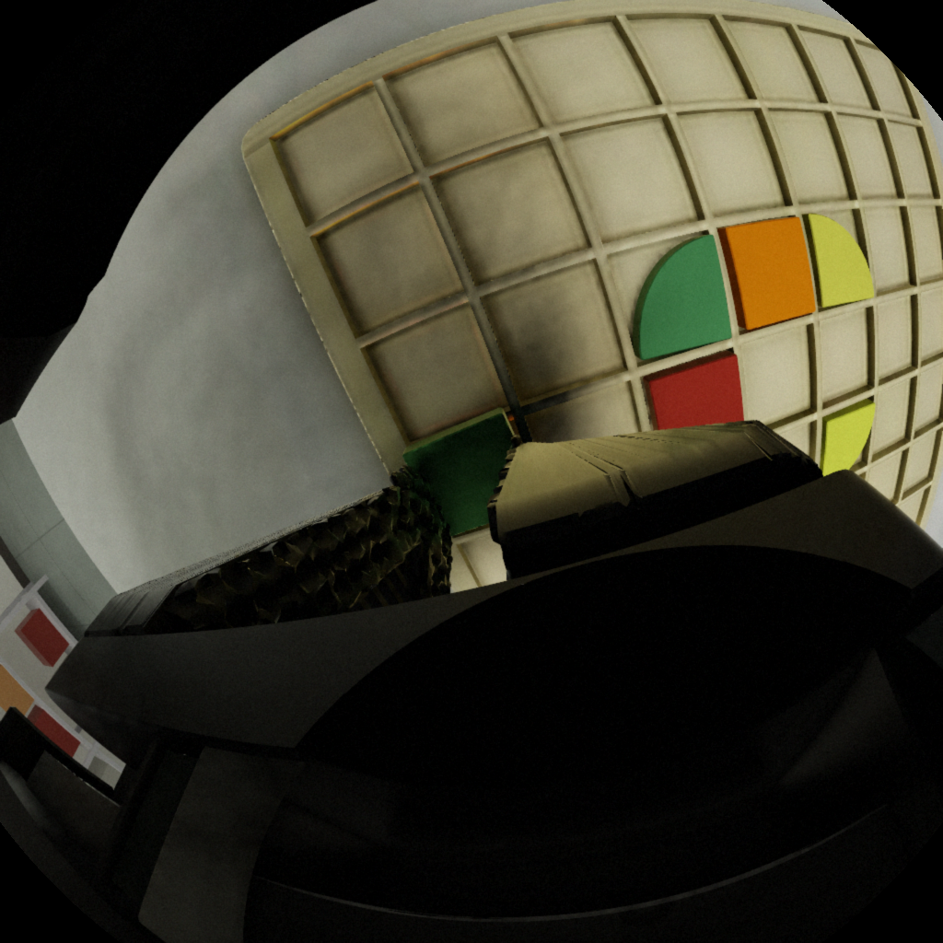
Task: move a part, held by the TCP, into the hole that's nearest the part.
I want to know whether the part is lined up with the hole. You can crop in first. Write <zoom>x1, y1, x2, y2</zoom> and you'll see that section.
<zoom>310, 330, 610, 630</zoom>
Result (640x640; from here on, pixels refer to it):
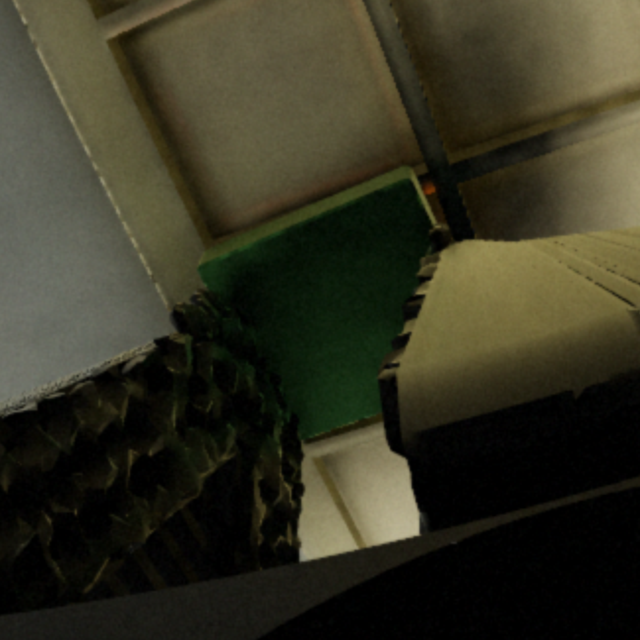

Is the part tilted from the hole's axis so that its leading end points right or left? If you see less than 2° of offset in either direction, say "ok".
ok

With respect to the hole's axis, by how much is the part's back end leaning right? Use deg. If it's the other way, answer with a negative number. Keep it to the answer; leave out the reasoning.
-1

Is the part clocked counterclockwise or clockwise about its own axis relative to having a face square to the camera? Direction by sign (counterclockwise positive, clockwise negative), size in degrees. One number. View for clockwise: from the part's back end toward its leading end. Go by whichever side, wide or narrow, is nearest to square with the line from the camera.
30

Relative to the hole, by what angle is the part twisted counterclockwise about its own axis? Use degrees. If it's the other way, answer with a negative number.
4

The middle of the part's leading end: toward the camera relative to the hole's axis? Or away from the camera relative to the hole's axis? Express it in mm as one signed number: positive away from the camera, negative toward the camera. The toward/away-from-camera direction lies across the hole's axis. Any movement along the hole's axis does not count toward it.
-4.3

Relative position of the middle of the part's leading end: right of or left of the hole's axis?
left

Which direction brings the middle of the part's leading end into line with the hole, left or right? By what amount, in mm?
right, 1.8 mm

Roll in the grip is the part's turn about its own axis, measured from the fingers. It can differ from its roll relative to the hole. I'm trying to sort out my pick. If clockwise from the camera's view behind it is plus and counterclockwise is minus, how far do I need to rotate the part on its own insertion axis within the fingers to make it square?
5°

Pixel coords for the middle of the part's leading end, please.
(351, 302)

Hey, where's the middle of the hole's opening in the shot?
(365, 329)

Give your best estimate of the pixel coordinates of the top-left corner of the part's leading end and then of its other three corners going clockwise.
(202, 250), (409, 162), (494, 351), (301, 420)

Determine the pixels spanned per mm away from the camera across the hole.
7.2

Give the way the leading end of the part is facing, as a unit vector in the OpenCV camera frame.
[0.05, -0.46, 0.88]

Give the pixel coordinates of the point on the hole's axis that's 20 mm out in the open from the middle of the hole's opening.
(361, 427)

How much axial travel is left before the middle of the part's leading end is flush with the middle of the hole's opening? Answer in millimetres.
1.4 mm

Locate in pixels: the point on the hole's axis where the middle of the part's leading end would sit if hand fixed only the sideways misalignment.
(364, 334)

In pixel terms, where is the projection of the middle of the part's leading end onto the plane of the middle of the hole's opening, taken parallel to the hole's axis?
(351, 296)
